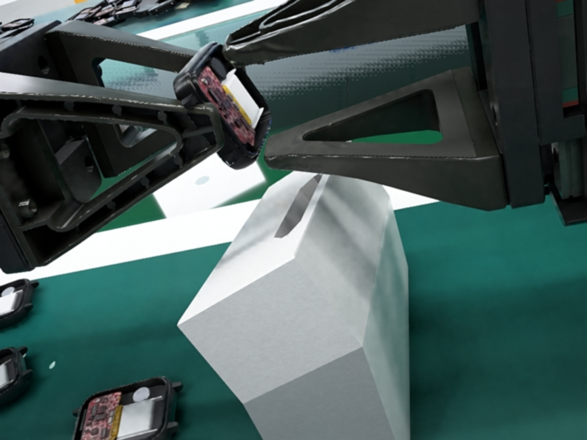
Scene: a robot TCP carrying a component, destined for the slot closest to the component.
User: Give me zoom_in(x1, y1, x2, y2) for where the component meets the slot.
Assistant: zoom_in(40, 0, 370, 330)
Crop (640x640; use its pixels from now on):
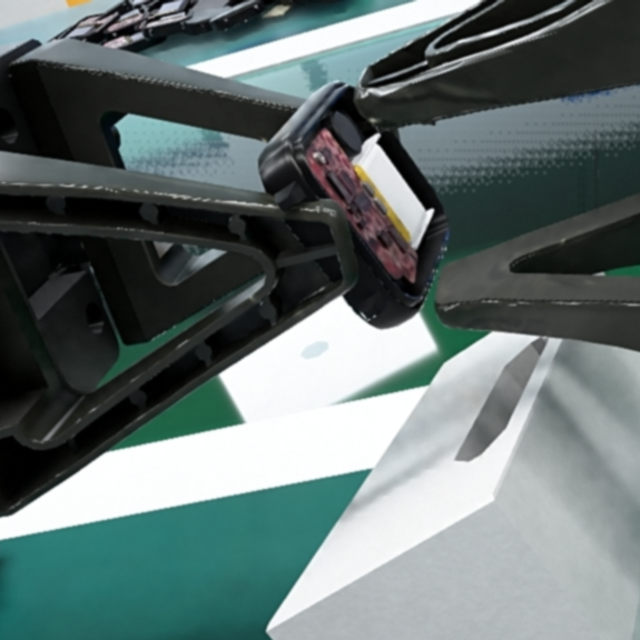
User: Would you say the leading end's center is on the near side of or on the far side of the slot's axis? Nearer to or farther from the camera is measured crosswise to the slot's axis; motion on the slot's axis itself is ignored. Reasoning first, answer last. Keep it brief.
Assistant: Leading end at (422, 284), slot at (505, 394)
Gap along the axis ≈ 25.4 mm
Pushed straight in, it lands at (502, 392)
Its miss has a component of 2.8 px to the far side
Scale that way ≈ 1.08 px/mm
Offset = 2.8 / 1.08 = 2.6 mm
=> Far side
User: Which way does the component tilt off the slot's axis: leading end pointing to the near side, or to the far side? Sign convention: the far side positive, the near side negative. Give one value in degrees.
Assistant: 9
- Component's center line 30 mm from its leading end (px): (322, 149)
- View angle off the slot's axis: 78 degrees
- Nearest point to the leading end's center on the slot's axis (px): (423, 284)
